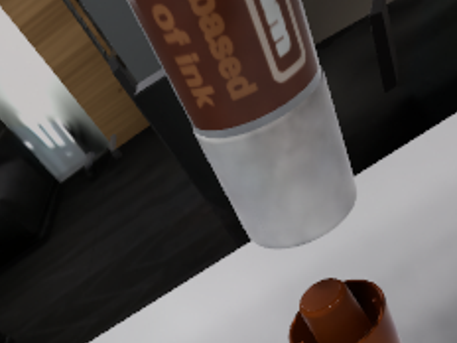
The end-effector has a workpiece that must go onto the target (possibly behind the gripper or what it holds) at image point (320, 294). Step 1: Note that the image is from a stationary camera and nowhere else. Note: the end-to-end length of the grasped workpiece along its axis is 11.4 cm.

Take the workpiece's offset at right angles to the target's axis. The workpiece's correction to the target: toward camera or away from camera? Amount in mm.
Toward camera, 4 mm.
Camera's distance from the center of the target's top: 8.2 cm

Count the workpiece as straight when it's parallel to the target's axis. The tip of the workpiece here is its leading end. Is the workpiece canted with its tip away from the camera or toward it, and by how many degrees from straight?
Tip away from the camera, 5°
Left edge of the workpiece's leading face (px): [248, 237]
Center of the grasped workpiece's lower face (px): [301, 210]
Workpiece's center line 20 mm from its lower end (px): [242, 63]
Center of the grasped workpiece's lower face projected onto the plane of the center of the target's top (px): [334, 269]

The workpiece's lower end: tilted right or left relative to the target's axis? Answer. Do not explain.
Left

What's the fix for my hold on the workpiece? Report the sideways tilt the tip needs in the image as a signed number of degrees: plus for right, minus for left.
7°
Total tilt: 8°
